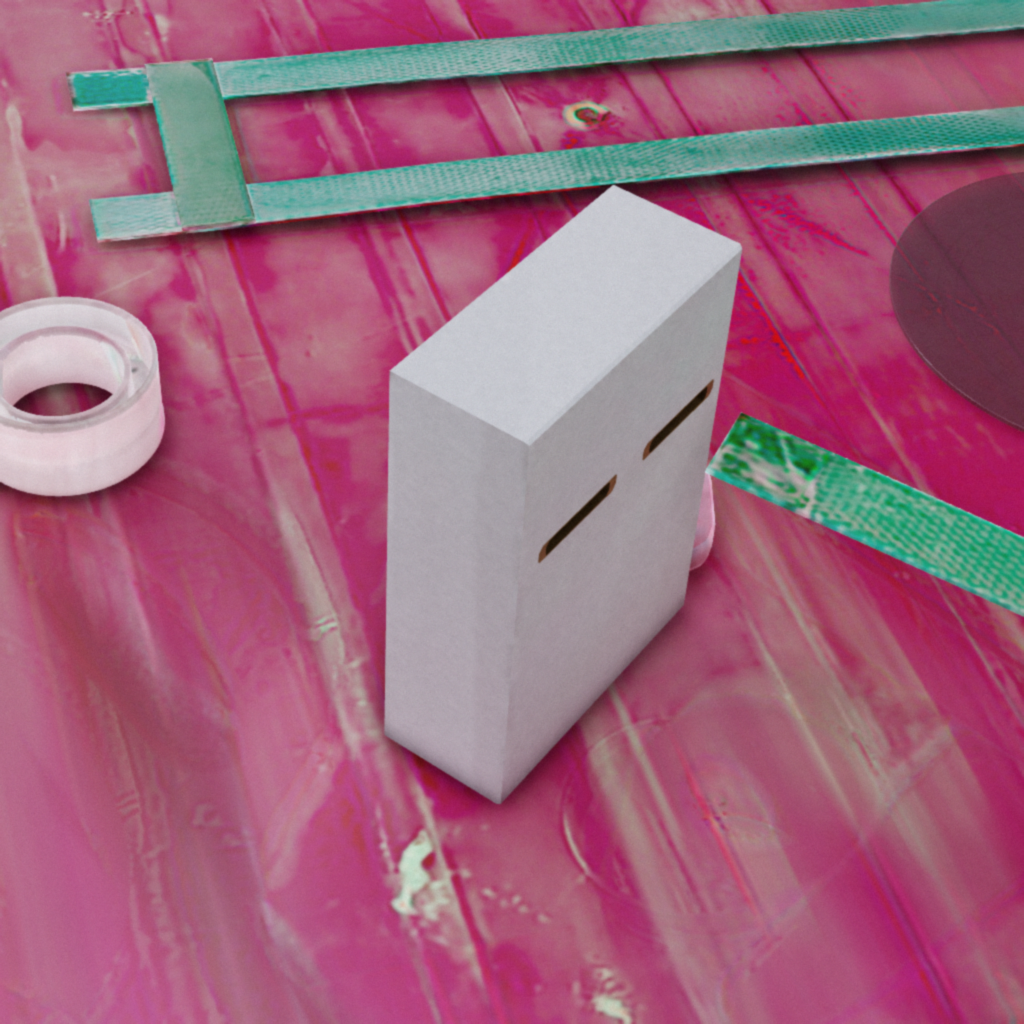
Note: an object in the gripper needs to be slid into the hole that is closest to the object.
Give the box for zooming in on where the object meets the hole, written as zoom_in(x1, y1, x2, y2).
zoom_in(484, 170, 1024, 710)
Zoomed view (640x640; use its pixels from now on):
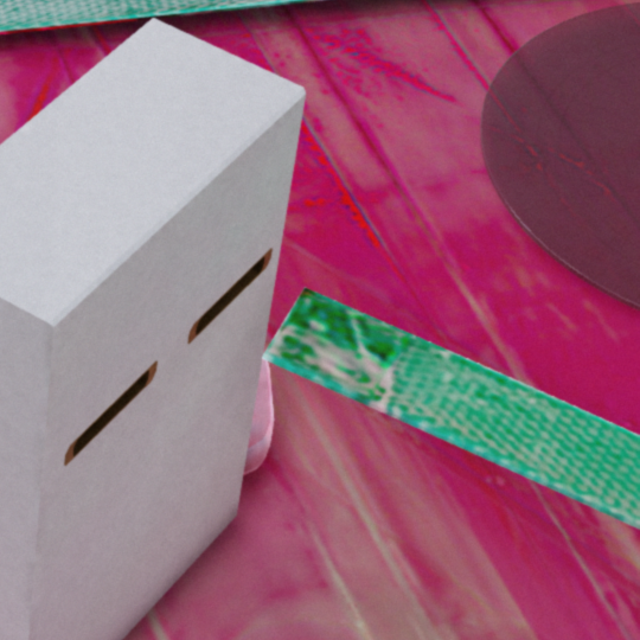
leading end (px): [283, 322]
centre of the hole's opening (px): [230, 295]
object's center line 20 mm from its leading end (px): [414, 385]
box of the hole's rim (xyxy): [195, 255, 265, 336]
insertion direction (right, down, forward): [-0.81, -0.44, 0.38]
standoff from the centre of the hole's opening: 8.7 mm
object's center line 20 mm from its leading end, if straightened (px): [408, 385]
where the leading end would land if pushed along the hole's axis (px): [230, 295]
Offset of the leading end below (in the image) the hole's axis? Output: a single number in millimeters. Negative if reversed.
0.0
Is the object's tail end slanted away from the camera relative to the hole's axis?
yes
